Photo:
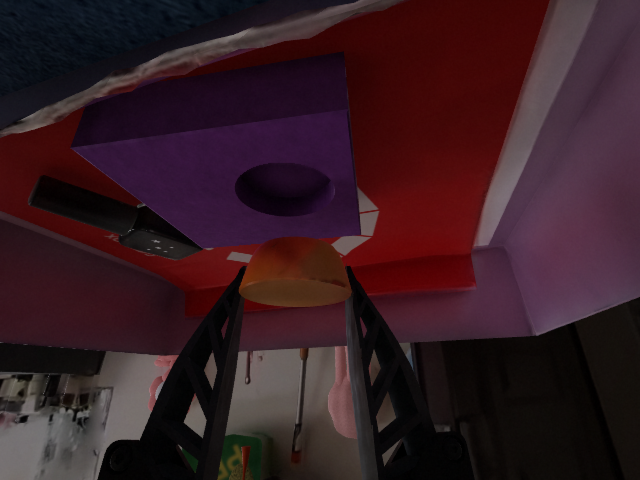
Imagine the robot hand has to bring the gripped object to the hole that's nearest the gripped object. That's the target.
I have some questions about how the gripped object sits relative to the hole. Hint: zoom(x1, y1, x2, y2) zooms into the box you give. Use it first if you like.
zoom(210, 130, 400, 320)
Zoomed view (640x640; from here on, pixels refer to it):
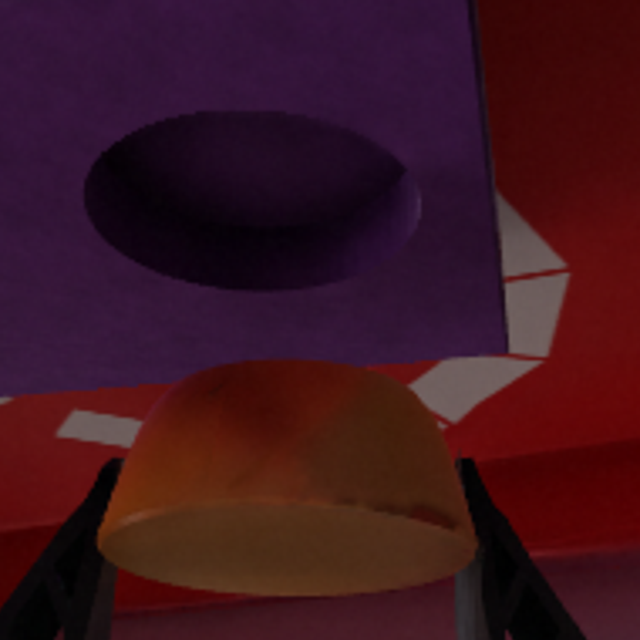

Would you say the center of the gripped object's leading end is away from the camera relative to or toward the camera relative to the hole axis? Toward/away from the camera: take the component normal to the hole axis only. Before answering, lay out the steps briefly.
Leading end at [293, 411], hole at [254, 213]
Gap along the axis ≈ 23.2 mm
Pushed straight in, it lands at [295, 233]
Its miss has a component of 18.6 px away from the camera
Scale that way ≈ 4.44 px/mm
Offset = 18.6 / 4.44 = 4.2 mm
So: Away

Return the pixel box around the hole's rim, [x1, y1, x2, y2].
[83, 109, 420, 291]

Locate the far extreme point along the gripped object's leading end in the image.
[290, 456]

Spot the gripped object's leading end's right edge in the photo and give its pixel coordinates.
[431, 415]

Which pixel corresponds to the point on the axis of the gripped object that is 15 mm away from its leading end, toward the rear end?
[289, 542]

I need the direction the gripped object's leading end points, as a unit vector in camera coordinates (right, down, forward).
[0.00, -0.92, 0.40]

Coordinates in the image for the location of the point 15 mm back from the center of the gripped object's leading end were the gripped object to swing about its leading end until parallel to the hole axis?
[292, 542]

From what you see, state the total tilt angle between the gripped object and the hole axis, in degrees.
1°
